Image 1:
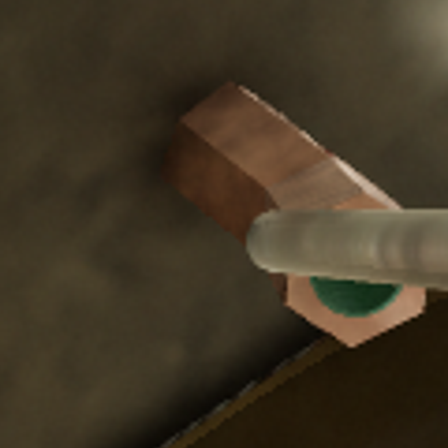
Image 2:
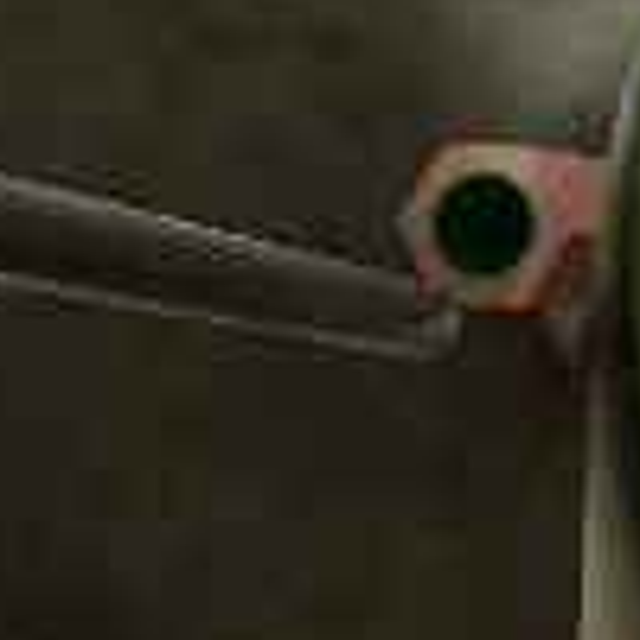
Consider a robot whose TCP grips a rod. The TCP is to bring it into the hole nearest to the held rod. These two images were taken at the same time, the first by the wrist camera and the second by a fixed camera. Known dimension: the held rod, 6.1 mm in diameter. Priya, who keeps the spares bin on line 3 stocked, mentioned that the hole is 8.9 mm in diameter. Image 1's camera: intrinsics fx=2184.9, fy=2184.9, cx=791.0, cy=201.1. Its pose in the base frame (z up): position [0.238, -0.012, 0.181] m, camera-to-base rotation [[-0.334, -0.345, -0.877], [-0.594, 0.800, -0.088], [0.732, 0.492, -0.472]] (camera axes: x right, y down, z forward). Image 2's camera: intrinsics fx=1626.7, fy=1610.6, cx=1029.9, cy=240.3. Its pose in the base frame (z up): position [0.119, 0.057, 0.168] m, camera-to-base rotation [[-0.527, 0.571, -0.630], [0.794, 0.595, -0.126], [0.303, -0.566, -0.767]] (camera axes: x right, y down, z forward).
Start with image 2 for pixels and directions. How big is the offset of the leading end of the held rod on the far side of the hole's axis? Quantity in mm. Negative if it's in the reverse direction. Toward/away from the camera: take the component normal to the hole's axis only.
3.4

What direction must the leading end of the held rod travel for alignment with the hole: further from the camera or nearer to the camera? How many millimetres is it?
Nearer, 3.4 mm

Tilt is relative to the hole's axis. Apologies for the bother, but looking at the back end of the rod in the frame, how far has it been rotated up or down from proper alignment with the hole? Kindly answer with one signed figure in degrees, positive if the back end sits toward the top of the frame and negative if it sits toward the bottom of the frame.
+9°

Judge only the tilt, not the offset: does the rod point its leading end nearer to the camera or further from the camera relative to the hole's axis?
Nearer

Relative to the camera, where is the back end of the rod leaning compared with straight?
Away from the camera
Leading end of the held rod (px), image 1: [274, 241]
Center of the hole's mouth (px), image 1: [358, 270]
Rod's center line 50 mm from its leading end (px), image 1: [427, 248]
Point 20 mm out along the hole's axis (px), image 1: [383, 302]
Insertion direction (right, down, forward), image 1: [-0.31, -0.12, 0.94]
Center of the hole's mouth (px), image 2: [483, 225]
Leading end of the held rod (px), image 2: [434, 323]
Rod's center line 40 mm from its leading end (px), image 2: [44, 239]
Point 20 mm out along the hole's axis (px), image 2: [356, 216]
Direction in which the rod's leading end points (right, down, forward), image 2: [0.26, 0.18, 0.95]
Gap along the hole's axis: 1.9 mm
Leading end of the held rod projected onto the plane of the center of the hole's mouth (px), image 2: [445, 322]
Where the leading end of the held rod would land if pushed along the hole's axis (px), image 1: [273, 238]

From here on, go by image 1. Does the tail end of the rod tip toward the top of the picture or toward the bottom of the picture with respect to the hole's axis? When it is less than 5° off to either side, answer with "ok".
Up

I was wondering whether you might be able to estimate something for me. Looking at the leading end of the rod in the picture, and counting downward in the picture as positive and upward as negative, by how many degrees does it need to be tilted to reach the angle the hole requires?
-7°
